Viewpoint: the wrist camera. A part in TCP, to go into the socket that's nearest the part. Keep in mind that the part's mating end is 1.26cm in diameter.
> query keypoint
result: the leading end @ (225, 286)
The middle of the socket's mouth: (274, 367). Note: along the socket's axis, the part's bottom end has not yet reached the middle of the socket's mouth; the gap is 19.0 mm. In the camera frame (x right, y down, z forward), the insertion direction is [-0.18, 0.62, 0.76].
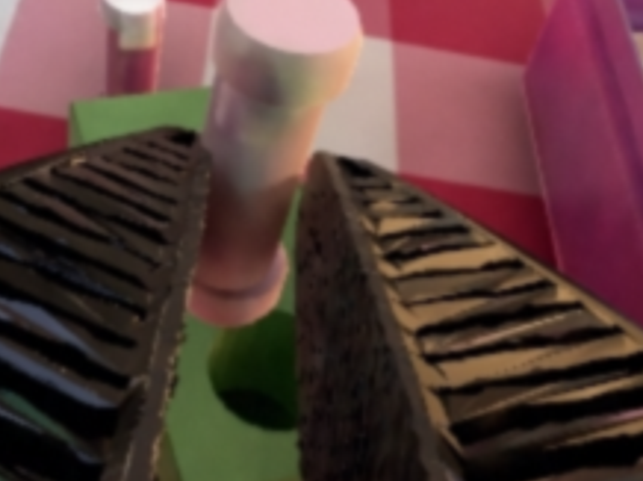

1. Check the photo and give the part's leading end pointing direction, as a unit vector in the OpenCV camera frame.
[-0.17, 0.67, 0.73]
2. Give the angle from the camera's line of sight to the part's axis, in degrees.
37°
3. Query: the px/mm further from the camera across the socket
6.6
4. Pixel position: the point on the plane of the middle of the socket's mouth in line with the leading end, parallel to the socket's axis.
(202, 365)
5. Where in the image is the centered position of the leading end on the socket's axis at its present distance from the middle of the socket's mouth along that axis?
(306, 290)
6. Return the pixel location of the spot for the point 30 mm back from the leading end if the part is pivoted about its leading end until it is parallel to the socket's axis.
(276, 106)
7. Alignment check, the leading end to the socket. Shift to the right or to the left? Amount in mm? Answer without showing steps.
Right, 9 mm
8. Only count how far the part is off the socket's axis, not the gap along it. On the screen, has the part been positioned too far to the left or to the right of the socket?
It has been positioned too far to the left.
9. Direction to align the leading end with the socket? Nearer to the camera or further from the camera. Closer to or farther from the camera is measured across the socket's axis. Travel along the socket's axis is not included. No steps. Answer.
Further
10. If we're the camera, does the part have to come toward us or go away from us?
away from us
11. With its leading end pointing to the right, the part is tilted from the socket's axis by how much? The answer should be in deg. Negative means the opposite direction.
1
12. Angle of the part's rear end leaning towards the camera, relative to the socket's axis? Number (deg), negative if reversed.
-3
